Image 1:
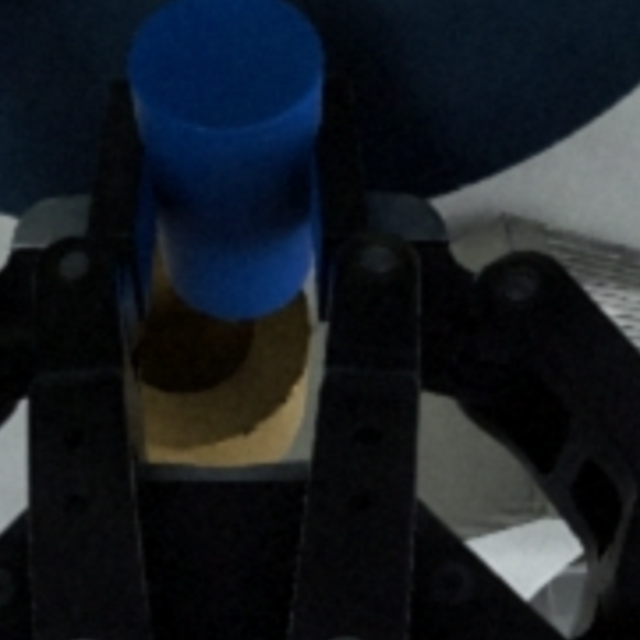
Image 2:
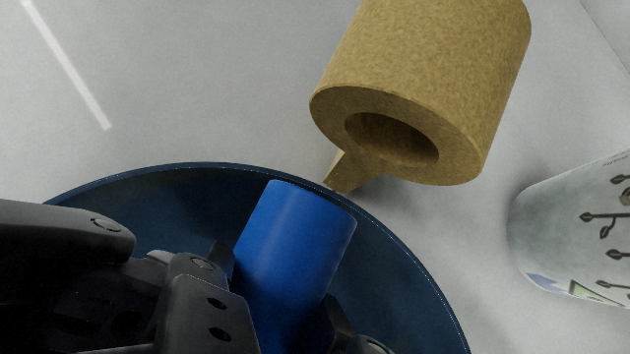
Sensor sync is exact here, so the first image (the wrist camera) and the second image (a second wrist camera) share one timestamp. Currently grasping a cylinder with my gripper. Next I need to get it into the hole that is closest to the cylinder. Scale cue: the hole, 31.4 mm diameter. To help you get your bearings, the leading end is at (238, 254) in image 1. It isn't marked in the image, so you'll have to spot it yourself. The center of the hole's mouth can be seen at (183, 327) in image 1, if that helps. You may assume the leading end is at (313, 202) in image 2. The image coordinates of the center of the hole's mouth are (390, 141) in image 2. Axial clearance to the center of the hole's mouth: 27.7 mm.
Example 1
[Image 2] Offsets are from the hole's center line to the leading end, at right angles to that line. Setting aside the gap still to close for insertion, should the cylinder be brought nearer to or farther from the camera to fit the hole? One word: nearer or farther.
nearer
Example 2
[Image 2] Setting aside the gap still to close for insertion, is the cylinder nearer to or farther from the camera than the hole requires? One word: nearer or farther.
farther
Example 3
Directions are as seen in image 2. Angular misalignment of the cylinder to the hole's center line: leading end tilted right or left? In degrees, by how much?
right, 1°
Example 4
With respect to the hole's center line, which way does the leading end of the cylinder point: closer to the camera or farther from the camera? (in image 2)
closer
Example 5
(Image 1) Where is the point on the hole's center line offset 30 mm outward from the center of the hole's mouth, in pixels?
(171, 271)
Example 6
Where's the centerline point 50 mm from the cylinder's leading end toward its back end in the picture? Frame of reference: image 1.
(227, 97)
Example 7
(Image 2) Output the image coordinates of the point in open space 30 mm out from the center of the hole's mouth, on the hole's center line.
(352, 226)
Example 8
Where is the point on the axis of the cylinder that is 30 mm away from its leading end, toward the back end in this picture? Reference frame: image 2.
(268, 294)
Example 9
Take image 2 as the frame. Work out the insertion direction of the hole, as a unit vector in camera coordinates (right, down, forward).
[0.42, -0.86, 0.28]
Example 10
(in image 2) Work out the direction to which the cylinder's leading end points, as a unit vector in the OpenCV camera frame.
[0.43, -0.88, 0.21]
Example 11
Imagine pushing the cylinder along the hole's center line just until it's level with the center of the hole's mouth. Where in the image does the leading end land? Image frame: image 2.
(350, 126)
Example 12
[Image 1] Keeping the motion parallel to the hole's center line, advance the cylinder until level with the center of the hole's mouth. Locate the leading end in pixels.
(241, 307)
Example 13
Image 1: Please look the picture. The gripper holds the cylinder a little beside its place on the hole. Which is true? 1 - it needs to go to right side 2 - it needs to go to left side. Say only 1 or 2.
2
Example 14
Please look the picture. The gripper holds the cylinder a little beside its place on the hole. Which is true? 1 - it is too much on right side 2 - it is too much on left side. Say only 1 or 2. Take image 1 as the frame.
1
